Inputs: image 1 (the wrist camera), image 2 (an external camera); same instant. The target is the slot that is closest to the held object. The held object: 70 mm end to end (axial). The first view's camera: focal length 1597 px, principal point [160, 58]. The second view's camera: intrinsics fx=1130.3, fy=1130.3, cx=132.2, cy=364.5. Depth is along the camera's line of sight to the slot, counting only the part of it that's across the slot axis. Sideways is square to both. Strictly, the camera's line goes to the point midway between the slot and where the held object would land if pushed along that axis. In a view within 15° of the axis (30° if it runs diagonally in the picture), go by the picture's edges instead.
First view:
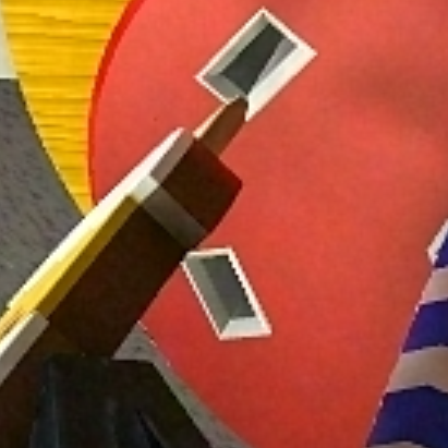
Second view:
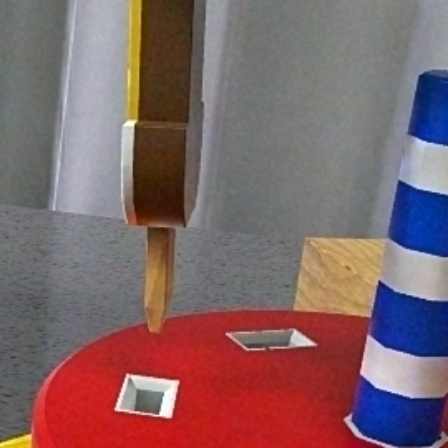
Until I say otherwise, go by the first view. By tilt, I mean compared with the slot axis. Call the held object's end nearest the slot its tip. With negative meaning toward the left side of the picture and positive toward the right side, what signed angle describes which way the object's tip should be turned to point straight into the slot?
-3.8°

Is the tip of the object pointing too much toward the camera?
No

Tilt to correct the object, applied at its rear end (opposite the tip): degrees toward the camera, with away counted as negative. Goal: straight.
-1.7°
